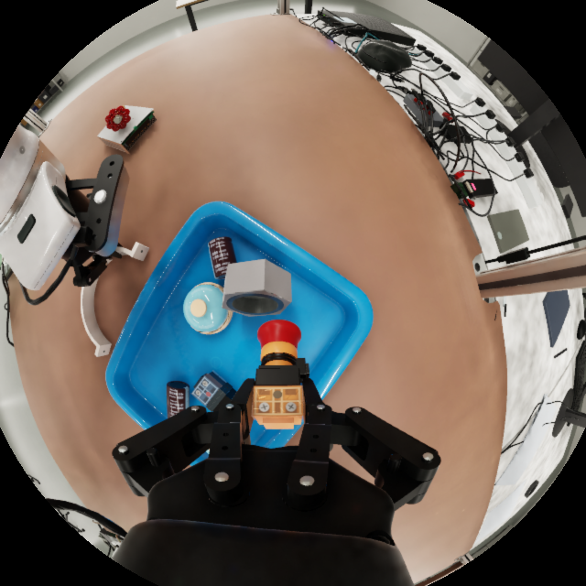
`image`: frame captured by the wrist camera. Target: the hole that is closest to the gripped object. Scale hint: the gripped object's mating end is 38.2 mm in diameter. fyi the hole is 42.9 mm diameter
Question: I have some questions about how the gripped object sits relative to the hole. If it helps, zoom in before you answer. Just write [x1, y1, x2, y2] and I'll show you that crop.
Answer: [130, 190, 370, 430]
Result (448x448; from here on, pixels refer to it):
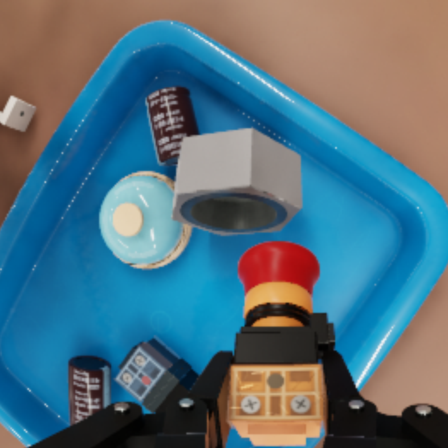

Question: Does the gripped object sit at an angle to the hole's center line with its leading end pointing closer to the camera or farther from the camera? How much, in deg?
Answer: Farther, 22°

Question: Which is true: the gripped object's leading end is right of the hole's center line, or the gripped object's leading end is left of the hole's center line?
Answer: Right

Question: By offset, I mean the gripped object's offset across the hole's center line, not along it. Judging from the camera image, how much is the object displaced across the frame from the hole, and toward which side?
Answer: 22.1 mm toward the right
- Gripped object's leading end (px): (278, 263)
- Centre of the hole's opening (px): (233, 214)
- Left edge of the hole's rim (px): (190, 213)
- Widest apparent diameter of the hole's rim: 87 px
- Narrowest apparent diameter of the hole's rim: 32 px
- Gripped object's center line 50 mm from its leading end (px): (278, 361)
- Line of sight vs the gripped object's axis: 53°
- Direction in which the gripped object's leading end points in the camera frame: [-0.03, -0.68, 0.73]
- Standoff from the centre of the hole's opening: 25.0 mm
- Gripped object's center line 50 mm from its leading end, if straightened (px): (280, 370)
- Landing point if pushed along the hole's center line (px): (278, 214)
